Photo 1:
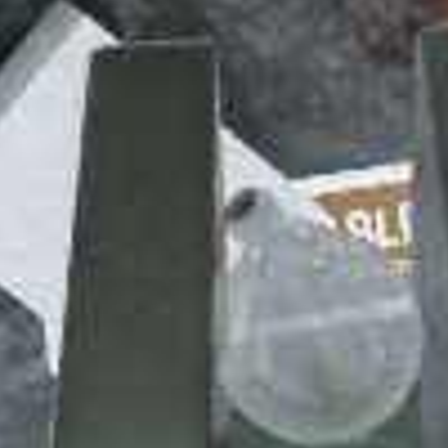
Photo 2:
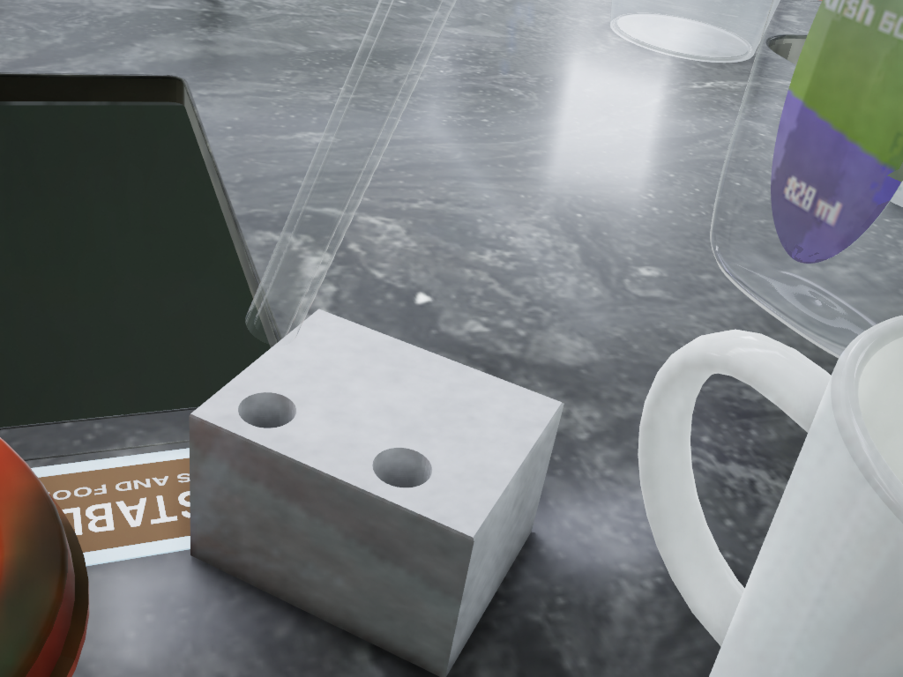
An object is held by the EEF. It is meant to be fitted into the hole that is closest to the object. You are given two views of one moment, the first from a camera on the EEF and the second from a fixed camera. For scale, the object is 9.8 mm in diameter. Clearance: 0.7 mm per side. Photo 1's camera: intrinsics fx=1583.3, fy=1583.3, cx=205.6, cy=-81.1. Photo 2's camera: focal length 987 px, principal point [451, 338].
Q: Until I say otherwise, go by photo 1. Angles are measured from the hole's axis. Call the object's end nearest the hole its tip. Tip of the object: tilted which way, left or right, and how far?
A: 14° to the right
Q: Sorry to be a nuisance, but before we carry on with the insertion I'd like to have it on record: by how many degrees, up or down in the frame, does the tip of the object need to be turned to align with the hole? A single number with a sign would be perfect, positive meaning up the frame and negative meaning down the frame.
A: +12°
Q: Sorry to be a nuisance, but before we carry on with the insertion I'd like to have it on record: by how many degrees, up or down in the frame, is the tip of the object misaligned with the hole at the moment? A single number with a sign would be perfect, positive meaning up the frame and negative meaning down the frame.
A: -12°
